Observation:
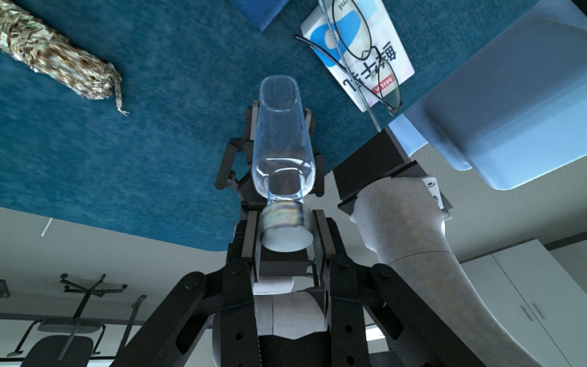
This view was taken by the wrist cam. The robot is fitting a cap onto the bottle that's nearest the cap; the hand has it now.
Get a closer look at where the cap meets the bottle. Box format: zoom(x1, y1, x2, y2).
zoom(240, 160, 340, 260)
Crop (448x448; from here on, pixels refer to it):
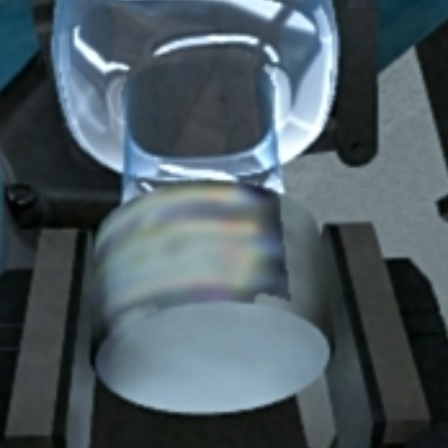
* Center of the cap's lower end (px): [208, 249]
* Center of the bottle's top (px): [204, 215]
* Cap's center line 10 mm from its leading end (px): [211, 309]
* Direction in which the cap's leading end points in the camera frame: [-0.07, -0.75, 0.65]
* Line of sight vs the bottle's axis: 54 degrees
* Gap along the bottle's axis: 0.0083 m
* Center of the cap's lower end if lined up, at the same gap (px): [206, 260]
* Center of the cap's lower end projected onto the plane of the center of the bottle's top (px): [205, 203]
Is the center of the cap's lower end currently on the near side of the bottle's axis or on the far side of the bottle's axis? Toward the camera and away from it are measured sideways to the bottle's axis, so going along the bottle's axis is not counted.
Near side
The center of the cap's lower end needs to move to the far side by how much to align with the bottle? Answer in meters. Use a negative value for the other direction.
0.0029
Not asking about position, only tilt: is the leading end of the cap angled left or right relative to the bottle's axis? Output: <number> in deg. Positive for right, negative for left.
0
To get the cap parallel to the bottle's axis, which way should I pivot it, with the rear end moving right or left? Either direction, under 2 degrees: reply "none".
none
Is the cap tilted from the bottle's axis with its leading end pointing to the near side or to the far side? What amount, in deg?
Near side, 1 degree
